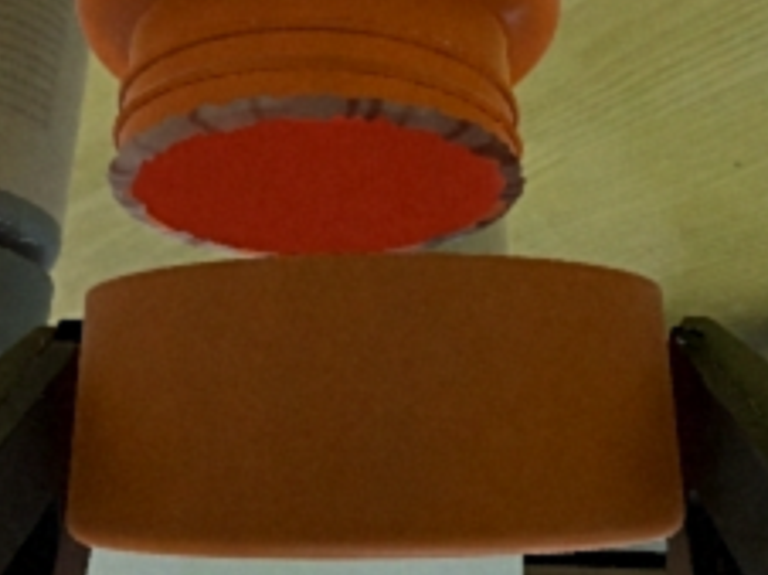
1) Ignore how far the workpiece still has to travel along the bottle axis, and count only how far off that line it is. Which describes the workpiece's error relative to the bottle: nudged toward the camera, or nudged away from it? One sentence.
It's nudged toward the camera.
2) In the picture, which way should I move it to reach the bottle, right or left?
left
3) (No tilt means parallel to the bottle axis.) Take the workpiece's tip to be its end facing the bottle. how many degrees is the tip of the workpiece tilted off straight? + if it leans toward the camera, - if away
+10°
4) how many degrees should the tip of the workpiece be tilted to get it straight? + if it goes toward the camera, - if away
-10°
